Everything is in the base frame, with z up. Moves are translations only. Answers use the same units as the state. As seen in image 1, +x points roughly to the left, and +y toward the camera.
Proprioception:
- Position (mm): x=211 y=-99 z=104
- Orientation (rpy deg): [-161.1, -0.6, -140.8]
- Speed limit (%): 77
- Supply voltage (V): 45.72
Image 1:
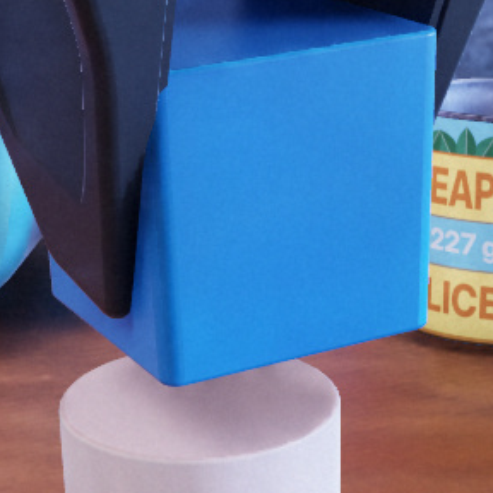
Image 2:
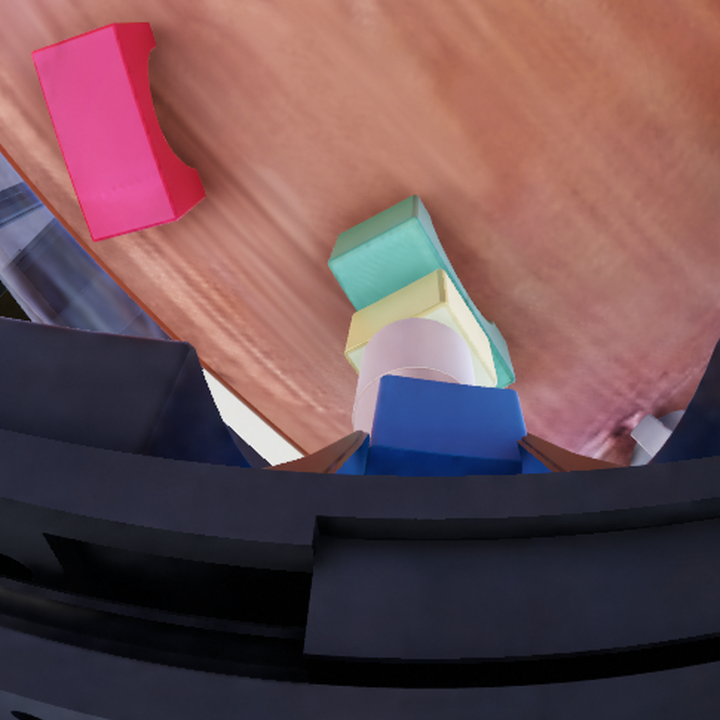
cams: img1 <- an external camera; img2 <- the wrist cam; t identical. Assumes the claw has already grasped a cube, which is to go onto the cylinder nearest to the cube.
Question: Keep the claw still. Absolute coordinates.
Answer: x=211 y=-99 z=104
